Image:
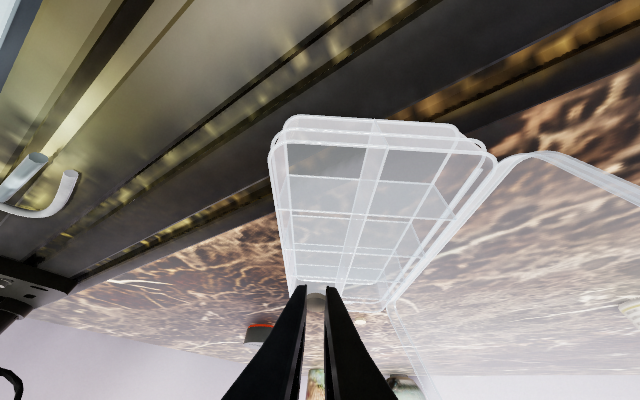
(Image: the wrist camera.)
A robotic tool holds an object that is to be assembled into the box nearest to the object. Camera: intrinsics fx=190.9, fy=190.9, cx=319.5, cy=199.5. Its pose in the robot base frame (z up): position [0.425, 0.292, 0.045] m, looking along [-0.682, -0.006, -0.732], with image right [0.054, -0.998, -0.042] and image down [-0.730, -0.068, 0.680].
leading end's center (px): [316, 297]
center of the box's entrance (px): [317, 265]
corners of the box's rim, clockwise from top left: [283, 249], [353, 253], [345, 278], [287, 275]
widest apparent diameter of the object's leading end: 24 px
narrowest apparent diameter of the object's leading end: 14 px
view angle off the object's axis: 57.8°
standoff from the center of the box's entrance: 0.85 cm
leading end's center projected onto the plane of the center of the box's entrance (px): [317, 281]

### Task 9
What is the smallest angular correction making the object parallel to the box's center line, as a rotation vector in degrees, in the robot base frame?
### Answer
[1, -12, 0]

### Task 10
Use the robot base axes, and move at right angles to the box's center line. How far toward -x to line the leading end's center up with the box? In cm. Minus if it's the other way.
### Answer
-1.66

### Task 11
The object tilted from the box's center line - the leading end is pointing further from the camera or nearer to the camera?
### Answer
further

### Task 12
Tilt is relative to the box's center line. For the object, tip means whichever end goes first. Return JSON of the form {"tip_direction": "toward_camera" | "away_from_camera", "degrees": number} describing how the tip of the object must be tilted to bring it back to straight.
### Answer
{"tip_direction": "toward_camera", "degrees": 12.4}

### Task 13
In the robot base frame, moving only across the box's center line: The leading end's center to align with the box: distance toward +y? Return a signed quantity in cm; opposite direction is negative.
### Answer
0.06

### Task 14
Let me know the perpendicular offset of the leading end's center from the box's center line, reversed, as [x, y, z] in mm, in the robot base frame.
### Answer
[16.6, 0.6, 0.0]

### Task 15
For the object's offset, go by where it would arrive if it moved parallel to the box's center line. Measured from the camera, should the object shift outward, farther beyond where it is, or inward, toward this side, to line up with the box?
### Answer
Inward
